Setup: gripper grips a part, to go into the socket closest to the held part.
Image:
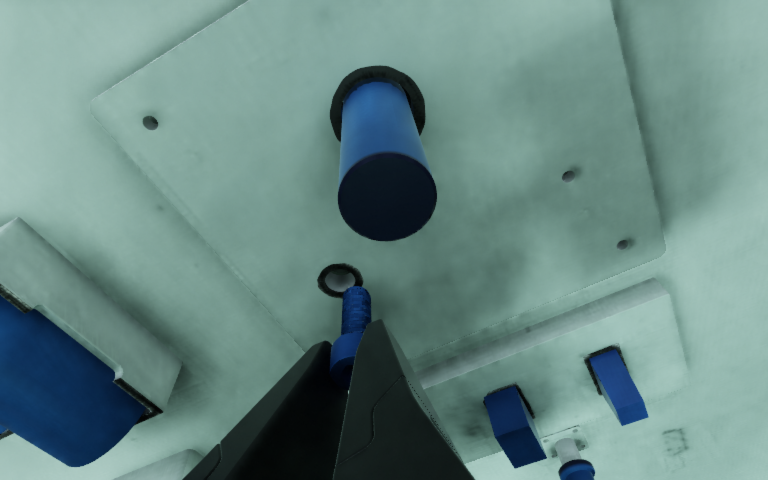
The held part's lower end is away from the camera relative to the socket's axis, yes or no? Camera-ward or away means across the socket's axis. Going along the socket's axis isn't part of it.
Yes

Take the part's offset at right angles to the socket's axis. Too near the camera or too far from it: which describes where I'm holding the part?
Too far from it.

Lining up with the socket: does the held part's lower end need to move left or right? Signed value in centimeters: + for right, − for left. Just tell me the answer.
-0.48

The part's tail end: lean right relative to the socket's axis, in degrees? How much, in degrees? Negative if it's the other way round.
-1
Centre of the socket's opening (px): (340, 281)
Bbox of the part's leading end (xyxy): [342, 286, 370, 307]
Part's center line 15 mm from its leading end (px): (356, 335)
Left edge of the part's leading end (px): (342, 296)
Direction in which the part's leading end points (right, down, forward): [-0.04, -0.55, 0.83]
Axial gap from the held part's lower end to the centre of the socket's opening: 0.46 cm
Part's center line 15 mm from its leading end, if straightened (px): (357, 334)
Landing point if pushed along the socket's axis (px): (356, 286)
